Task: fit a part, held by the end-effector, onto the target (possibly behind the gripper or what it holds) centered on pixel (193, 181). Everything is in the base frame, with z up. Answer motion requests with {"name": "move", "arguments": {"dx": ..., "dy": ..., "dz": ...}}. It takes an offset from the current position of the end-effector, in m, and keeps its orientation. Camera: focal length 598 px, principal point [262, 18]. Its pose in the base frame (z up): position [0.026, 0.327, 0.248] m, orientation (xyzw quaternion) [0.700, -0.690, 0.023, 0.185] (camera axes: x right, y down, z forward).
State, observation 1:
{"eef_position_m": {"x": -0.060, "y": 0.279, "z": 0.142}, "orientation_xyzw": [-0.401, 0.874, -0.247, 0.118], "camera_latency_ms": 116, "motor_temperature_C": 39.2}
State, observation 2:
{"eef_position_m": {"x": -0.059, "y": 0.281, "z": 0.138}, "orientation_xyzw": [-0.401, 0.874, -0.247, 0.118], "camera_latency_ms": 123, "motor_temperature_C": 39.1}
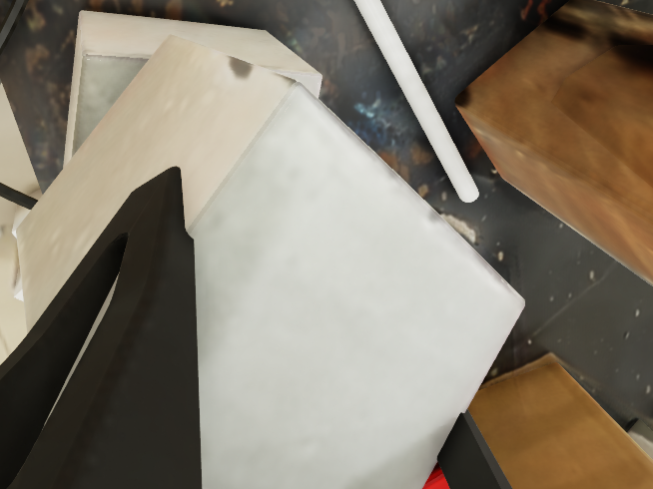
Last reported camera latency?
123 ms

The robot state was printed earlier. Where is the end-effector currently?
{"x": -0.059, "y": 0.281, "z": 0.138}

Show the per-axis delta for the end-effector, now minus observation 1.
{"x": 0.001, "y": 0.002, "z": -0.004}
